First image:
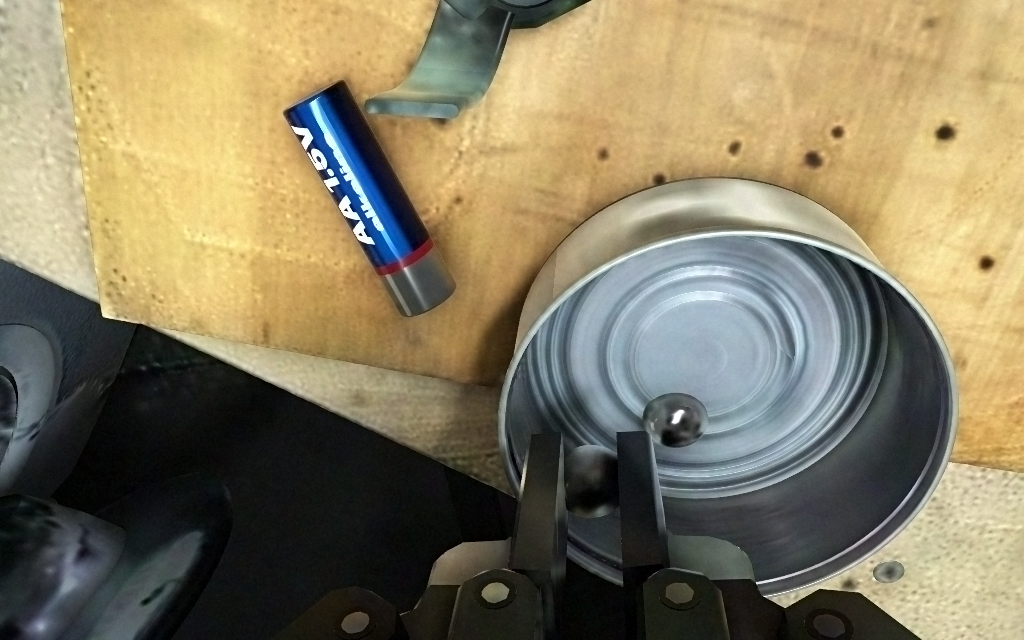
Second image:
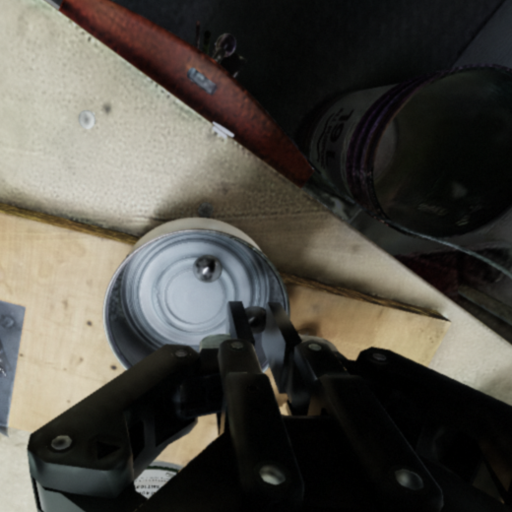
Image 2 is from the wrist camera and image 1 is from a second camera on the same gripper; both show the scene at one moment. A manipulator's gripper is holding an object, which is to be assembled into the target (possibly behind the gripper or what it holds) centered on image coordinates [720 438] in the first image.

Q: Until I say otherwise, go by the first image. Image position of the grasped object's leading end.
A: (590, 478)
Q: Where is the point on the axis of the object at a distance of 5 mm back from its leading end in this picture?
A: (590, 490)
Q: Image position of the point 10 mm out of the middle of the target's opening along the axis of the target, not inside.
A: (727, 470)
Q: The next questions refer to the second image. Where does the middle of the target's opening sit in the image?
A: (195, 321)
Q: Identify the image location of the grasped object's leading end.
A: (252, 319)
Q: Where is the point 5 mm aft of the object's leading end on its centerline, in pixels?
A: (254, 326)
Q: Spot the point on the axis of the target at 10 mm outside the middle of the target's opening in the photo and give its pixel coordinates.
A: (195, 331)
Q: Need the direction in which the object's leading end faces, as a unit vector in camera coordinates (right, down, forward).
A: [0.03, -0.58, 0.81]
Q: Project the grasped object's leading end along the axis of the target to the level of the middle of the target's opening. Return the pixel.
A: (251, 313)
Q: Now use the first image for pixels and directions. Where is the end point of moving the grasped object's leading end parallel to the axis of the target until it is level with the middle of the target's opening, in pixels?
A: (590, 461)
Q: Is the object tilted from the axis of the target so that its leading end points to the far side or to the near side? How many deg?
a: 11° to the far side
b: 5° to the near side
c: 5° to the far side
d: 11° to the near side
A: a
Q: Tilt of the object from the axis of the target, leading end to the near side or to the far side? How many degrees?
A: far side, 11°
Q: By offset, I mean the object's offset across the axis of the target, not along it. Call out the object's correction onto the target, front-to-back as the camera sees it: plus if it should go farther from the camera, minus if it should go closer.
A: -2.7 mm
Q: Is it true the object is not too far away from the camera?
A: No
